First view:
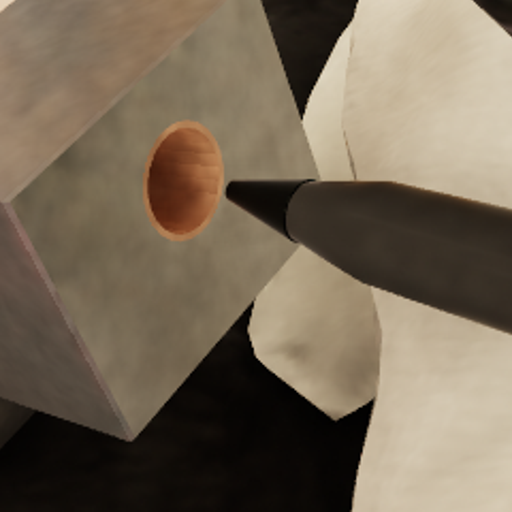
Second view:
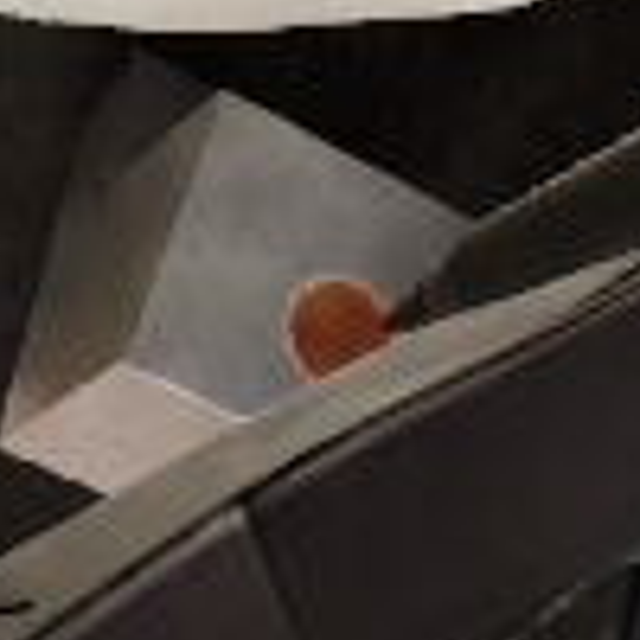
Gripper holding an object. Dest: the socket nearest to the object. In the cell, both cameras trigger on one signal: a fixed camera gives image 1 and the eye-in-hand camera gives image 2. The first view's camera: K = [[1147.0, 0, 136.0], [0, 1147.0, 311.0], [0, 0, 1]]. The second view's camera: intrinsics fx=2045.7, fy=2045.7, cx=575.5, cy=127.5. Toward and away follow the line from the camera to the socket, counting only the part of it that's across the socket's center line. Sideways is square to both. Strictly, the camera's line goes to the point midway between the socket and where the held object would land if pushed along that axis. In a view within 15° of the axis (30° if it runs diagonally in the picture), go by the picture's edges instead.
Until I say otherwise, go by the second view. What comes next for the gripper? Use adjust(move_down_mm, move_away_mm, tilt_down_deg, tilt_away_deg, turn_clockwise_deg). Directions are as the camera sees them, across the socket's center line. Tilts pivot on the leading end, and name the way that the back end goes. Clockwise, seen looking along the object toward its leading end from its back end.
adjust(-1.8, -0.3, -1, -7, 0)

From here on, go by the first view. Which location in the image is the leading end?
(231, 190)

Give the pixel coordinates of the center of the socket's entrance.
(184, 181)

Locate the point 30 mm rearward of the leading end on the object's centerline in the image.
(482, 262)

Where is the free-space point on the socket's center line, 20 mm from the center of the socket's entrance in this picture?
(333, 198)

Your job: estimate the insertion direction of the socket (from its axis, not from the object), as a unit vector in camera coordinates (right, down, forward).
[-0.71, -0.16, 0.68]

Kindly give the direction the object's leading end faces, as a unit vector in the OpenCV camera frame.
[-0.68, -0.28, 0.67]

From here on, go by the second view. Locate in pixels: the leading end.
(387, 327)

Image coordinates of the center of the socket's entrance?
(340, 333)

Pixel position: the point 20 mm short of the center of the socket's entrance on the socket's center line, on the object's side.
(431, 281)

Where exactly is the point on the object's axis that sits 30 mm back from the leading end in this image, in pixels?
(569, 234)

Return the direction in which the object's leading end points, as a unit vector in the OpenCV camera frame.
[-0.63, 0.36, 0.68]

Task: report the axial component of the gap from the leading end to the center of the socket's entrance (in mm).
8.4 mm

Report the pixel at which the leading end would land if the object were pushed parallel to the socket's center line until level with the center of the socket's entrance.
(350, 347)

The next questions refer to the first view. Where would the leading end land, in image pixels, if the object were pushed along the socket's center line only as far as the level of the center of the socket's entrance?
(173, 183)

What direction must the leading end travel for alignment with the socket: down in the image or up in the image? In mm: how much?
up, 0.4 mm

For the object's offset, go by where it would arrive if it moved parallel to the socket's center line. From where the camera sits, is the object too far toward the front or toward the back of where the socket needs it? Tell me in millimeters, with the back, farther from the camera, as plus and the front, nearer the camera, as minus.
-1.8 mm
